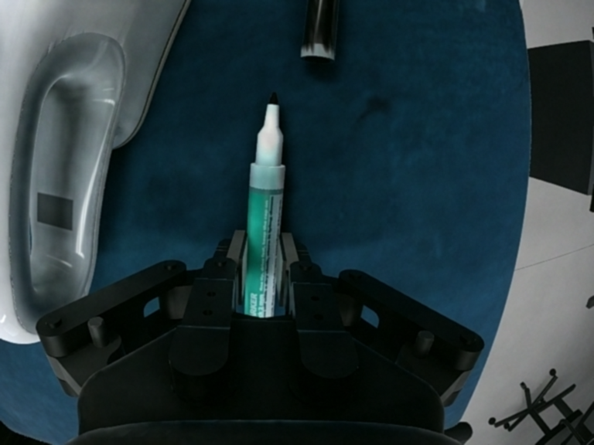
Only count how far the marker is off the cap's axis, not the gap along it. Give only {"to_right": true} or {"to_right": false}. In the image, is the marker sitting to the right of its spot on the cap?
{"to_right": false}
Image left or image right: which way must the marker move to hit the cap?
Image right
